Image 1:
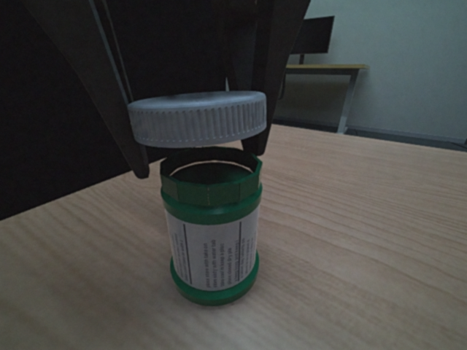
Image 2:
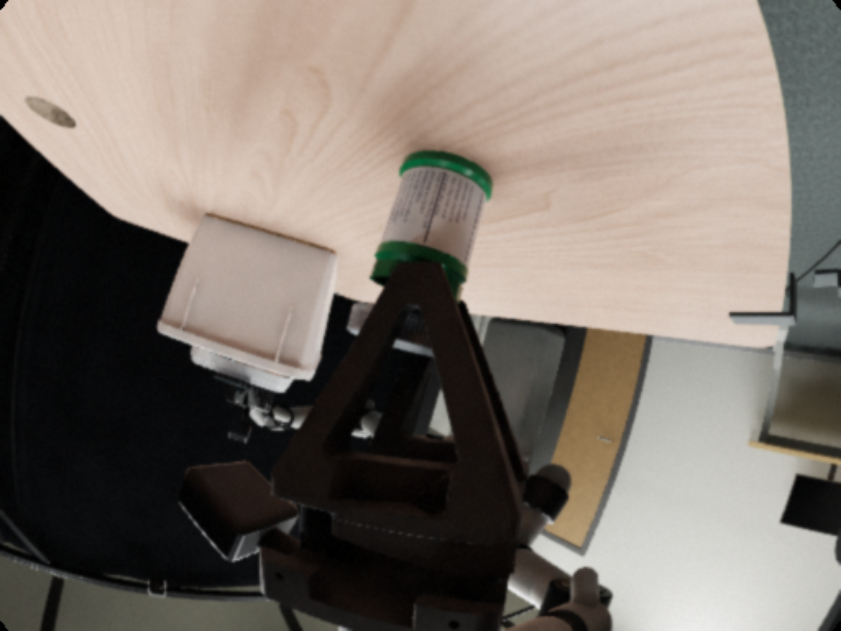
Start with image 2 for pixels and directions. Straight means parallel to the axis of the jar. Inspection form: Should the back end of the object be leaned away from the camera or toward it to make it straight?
The back end should be leaned 4° away from the camera.
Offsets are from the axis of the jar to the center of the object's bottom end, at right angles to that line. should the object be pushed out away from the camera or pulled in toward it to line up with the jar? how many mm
pushed out away from the camera, 2.7 mm
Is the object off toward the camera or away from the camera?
toward the camera
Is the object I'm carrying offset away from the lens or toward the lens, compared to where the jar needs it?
It's offset toward the lens.
